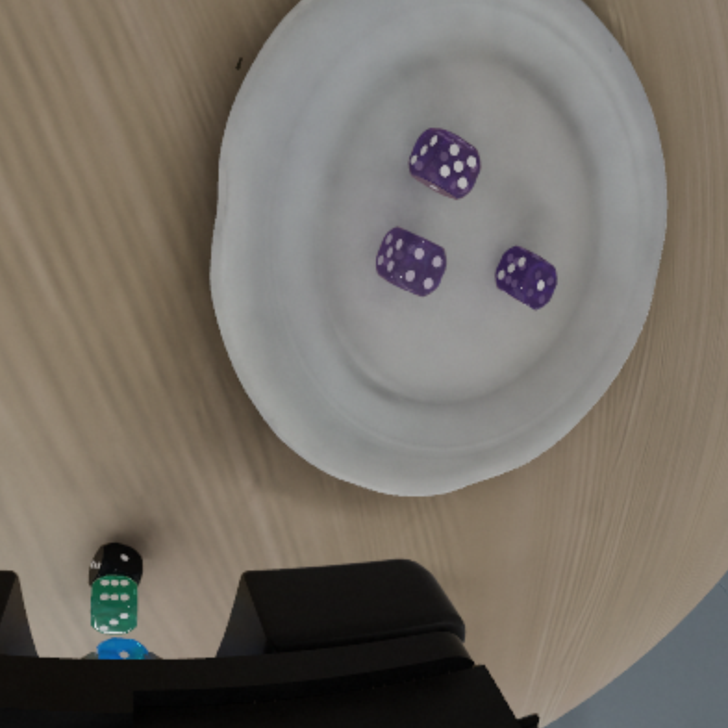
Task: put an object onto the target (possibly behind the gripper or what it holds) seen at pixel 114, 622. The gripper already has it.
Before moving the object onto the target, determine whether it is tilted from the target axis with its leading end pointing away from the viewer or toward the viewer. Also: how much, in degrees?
away, 4°
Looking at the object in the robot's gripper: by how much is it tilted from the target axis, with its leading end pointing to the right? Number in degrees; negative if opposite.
0
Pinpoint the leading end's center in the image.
[120, 651]
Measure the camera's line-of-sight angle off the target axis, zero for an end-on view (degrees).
51°
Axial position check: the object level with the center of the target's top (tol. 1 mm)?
no
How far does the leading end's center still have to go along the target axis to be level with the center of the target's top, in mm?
9 mm
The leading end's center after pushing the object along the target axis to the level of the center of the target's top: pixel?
[120, 627]
